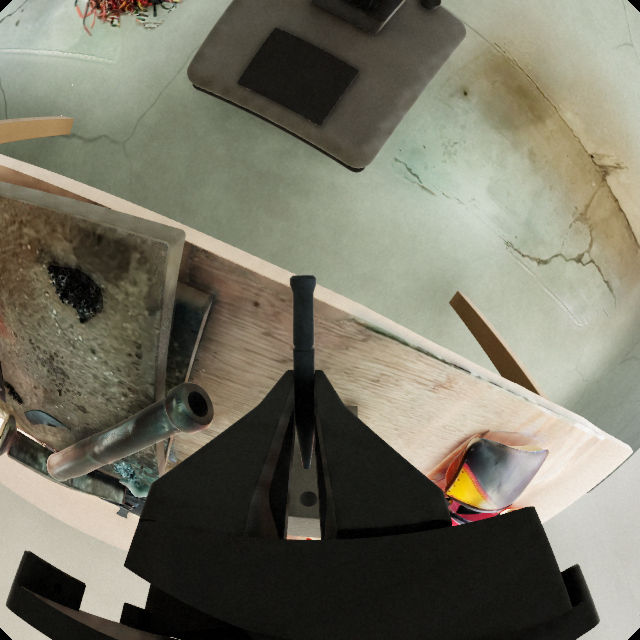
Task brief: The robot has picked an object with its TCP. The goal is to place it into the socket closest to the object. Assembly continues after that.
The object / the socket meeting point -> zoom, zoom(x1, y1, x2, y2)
zoom(210, 390, 360, 540)
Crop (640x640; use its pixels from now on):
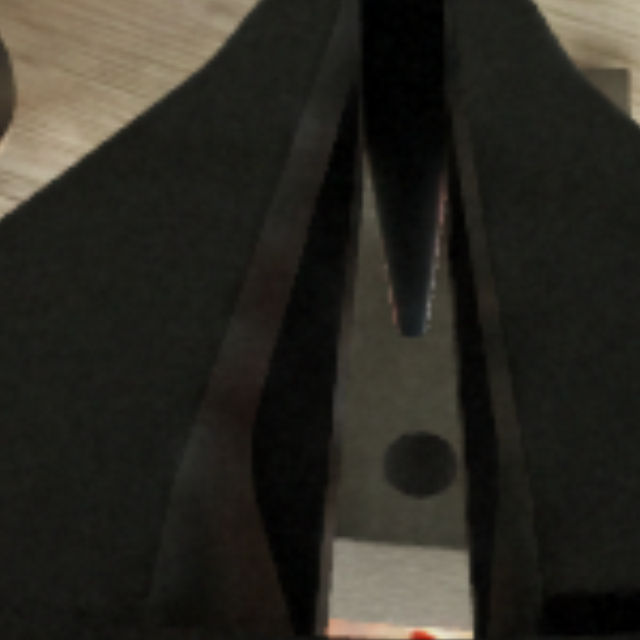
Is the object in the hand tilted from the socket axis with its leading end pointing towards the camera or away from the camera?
towards
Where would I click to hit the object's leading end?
[412, 328]
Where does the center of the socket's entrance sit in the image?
[420, 464]
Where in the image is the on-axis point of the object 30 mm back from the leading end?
[405, 63]
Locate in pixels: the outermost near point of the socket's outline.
[422, 497]
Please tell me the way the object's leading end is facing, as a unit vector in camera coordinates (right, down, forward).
[0.00, 0.98, 0.18]
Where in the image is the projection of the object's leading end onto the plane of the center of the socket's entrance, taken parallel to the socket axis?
[420, 464]
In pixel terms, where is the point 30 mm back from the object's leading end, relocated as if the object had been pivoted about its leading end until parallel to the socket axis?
[402, 142]
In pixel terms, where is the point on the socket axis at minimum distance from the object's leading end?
[412, 328]
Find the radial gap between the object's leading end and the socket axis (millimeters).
0.1 mm
